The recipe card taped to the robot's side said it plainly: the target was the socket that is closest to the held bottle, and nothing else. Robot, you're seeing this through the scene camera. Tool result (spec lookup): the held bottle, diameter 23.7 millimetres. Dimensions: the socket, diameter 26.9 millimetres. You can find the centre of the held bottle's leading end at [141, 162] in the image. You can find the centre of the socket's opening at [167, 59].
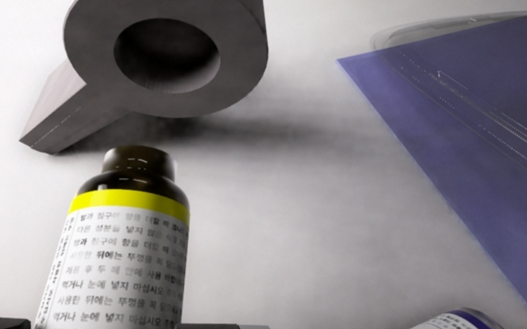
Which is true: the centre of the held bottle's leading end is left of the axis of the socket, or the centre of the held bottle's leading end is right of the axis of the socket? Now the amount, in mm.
1.9 mm left
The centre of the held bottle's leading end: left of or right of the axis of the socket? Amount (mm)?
1.9 mm left
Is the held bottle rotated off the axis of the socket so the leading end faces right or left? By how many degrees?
0 degrees
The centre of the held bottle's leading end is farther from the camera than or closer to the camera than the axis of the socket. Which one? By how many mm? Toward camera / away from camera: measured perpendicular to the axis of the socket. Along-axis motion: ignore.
8.2 mm farther
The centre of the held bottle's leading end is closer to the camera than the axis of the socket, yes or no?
no
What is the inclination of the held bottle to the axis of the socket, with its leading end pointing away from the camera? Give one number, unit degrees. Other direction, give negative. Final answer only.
-3
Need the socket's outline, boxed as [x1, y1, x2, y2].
[113, 18, 220, 93]
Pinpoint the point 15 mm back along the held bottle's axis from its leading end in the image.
[127, 233]
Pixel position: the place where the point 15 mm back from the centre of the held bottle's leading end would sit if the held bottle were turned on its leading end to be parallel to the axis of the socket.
[128, 232]
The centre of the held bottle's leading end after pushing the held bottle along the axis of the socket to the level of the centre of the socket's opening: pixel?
[156, 79]
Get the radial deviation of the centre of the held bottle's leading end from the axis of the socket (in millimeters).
8.4
